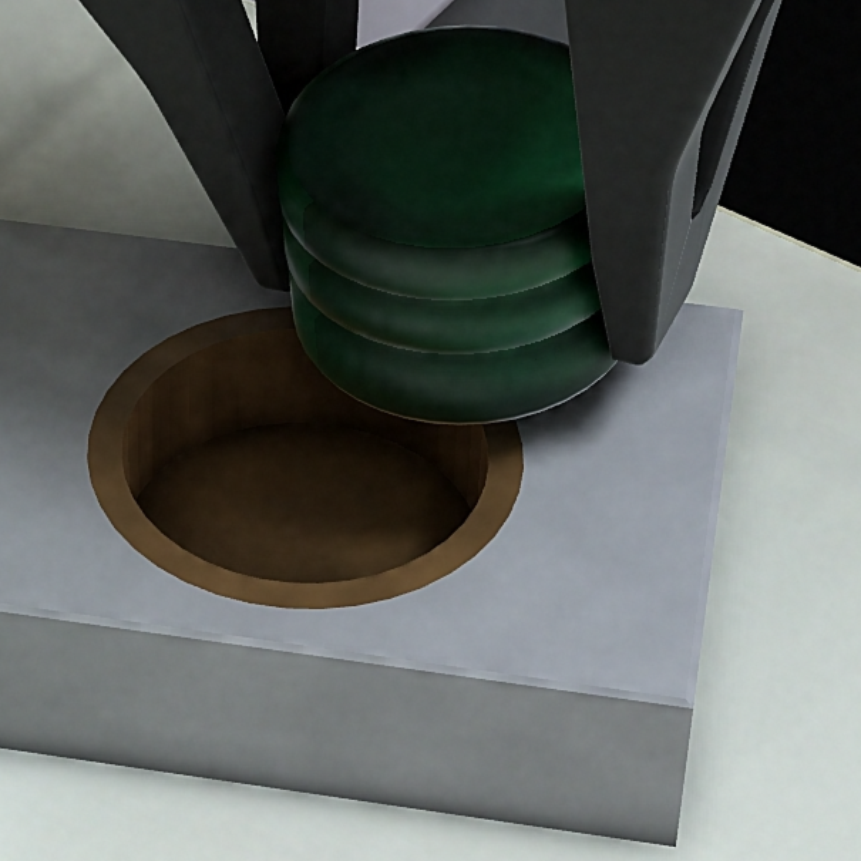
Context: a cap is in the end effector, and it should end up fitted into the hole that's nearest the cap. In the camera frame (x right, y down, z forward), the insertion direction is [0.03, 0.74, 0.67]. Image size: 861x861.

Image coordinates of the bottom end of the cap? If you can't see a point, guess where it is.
(467, 306)

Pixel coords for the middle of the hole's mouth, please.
(304, 451)

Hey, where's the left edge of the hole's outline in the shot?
(122, 442)

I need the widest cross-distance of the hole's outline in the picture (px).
366 px

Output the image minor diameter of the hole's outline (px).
253 px

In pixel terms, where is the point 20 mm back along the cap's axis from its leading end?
(459, 152)

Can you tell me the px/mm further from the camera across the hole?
7.1

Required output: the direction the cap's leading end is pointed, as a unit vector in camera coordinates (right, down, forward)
[0.12, 0.73, 0.67]

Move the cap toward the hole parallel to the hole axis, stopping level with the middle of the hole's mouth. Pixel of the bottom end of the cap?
(464, 358)

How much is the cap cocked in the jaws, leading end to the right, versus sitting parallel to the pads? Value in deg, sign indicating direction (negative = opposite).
-1

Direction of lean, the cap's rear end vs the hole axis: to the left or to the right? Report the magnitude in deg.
Left, 5°

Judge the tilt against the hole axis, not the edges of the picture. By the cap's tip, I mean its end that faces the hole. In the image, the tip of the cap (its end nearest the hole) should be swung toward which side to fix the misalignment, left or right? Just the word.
left

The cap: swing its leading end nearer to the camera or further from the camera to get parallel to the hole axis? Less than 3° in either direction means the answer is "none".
none

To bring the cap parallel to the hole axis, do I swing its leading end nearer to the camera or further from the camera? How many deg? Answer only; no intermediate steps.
Nearer, 1°

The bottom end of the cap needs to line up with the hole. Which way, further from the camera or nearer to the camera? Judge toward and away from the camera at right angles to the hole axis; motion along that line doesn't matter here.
Nearer

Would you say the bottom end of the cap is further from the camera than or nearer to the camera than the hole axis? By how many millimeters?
Further, 14.6 mm

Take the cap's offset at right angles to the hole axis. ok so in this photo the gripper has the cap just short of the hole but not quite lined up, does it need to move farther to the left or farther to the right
farther to the left

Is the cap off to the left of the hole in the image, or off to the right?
It's off to the right.
